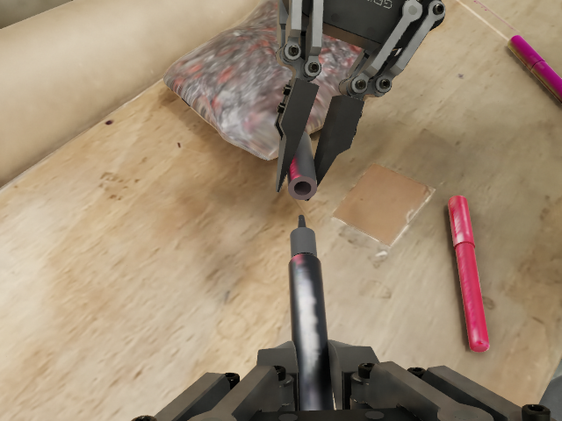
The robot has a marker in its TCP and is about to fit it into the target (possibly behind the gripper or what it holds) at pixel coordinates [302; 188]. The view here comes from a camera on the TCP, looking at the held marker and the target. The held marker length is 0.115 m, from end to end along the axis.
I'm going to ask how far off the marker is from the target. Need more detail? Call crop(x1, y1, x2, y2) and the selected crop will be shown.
crop(250, 140, 390, 280)
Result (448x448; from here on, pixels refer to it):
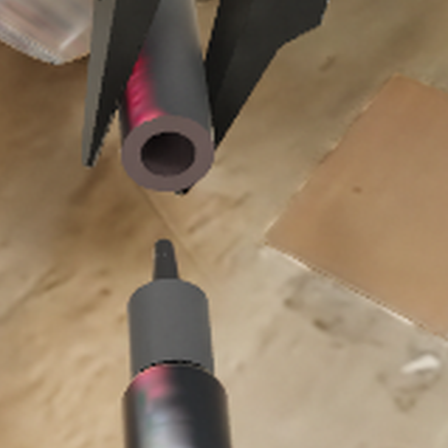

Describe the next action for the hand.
Tilt the marker's back end 6.7° nearer to the camera, pivoting on its leading end. Shift the marker 2.0 mm to the right and 7.1 mm further from the camera. Then guide it straight in.
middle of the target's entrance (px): (168, 154)
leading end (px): (163, 244)
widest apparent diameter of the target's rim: 56 px
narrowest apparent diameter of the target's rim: 45 px
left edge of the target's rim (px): (140, 156)
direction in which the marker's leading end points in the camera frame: [-0.02, -0.71, 0.71]
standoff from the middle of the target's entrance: 31.8 mm
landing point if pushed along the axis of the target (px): (152, 119)
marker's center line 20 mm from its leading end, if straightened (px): (171, 335)
